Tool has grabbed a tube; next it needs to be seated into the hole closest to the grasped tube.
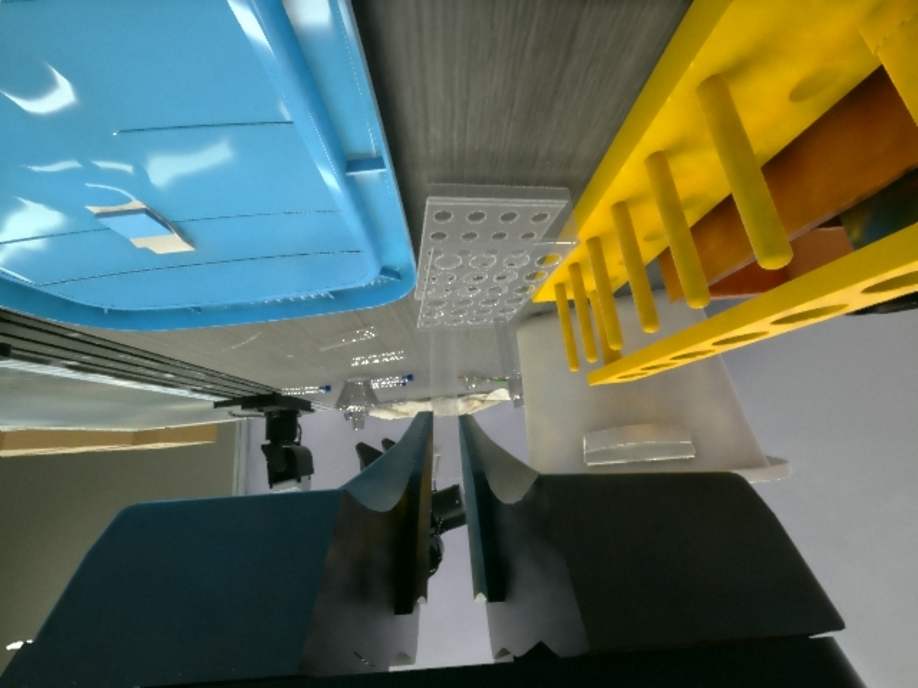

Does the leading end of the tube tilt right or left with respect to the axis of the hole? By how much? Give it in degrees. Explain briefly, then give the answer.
Leading end at (441, 310)
50 mm back along its center line: (444, 409)
If it were straight, that would be at (451, 412)
The difference has a component of 6.1 px left
At about 2.23 px/mm, that's 6.1 / 2.23 = 2.7 mm
Its tail end leans asin(2.7 / 50) = 3° that way, so its leading end points right
So: 3 deg right
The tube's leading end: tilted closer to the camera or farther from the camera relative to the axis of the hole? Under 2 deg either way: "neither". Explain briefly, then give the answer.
If it were straight, the tube would be seen about 69° from end-on
It's seen about 59° from end-on
Its tail end leans 69 - 59 = 10° closer to the camera, so its leading end points farther from the camera
So: farther
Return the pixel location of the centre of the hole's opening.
(448, 262)
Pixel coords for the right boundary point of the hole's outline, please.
(461, 261)
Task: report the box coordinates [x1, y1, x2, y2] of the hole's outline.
[435, 255, 461, 269]
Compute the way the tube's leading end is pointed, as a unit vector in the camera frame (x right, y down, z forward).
[-0.05, -0.90, 0.43]
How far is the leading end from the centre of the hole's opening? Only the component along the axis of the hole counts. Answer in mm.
25.9 mm
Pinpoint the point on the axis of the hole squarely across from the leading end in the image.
(453, 309)
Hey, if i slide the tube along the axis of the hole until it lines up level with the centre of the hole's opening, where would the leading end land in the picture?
(436, 264)
